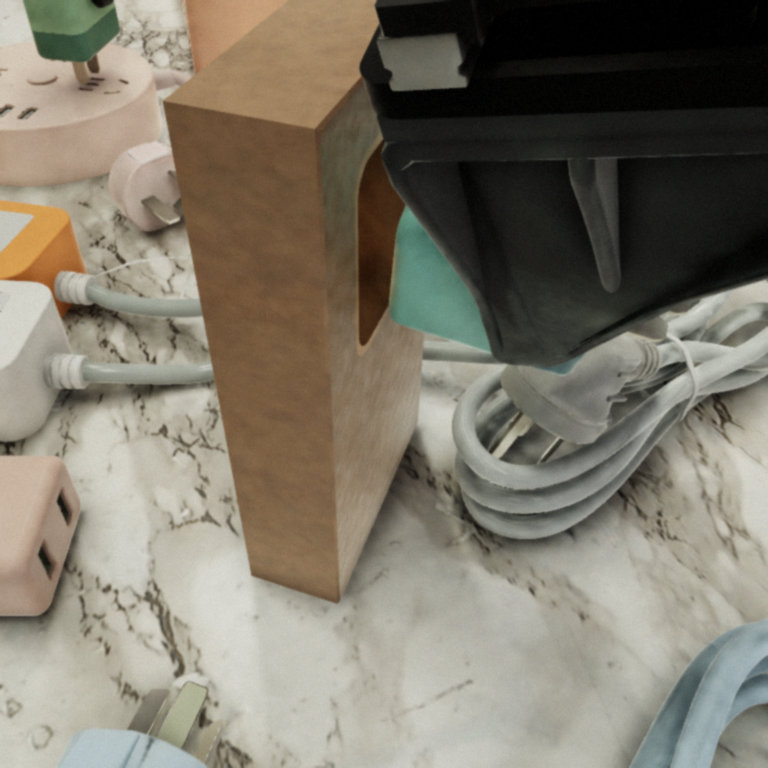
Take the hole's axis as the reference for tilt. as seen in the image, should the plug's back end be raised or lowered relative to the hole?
it should be raised.
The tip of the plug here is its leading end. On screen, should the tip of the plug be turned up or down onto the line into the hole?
down
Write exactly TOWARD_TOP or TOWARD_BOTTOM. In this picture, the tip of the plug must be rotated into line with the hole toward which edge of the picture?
TOWARD_BOTTOM
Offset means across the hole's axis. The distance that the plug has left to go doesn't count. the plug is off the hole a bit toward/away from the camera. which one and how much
away, 2.7 mm
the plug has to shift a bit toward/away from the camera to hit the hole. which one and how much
toward, 2.7 mm
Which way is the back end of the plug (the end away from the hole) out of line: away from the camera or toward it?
Away from the camera
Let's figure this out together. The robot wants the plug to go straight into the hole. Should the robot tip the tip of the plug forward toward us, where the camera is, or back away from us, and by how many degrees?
Back away from us, 7.3 degrees.
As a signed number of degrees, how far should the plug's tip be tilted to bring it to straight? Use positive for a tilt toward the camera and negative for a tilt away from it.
-7.3°
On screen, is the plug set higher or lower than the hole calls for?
higher
